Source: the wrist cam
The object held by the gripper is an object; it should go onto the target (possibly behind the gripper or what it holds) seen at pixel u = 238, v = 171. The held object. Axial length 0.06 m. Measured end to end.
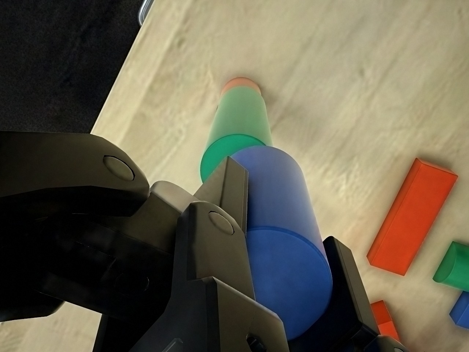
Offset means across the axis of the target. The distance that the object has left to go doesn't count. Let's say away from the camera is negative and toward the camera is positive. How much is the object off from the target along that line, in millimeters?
+3.5 mm
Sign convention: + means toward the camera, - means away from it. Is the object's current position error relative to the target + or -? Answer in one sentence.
The error is +.
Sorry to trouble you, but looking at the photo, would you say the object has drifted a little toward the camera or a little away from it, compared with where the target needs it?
toward
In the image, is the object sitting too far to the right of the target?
Yes
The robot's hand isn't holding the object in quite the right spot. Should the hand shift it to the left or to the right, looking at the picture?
It should shift it to the left.
